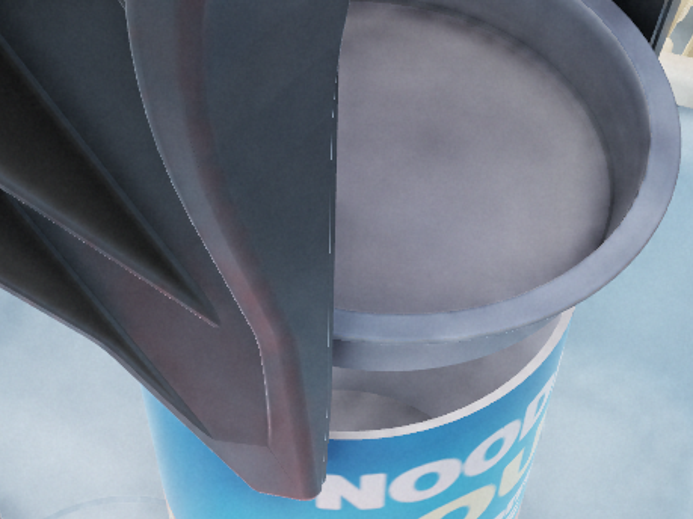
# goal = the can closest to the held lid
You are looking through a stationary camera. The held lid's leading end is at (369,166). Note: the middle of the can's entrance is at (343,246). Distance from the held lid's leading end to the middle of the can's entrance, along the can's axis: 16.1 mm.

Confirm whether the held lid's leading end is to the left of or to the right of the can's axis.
Right

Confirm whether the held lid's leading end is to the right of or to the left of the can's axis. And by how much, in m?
Right, 0.003 m

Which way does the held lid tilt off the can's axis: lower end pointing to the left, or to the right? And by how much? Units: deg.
Left, 5 degrees

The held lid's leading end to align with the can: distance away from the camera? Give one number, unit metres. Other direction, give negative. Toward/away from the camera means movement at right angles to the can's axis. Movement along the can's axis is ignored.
0.002

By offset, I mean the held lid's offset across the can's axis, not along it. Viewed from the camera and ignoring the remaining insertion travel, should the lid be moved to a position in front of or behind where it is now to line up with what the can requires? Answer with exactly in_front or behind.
behind

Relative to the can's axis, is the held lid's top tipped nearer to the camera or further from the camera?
Nearer
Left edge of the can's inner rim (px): (125,242)
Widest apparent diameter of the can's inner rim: 448 px
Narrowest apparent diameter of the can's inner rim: 330 px
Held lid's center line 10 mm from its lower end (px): (379,107)
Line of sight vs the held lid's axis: 43 degrees
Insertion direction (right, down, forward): [0.08, 0.59, 0.80]
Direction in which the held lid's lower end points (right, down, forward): [0.01, 0.53, 0.85]
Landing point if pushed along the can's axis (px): (365,255)
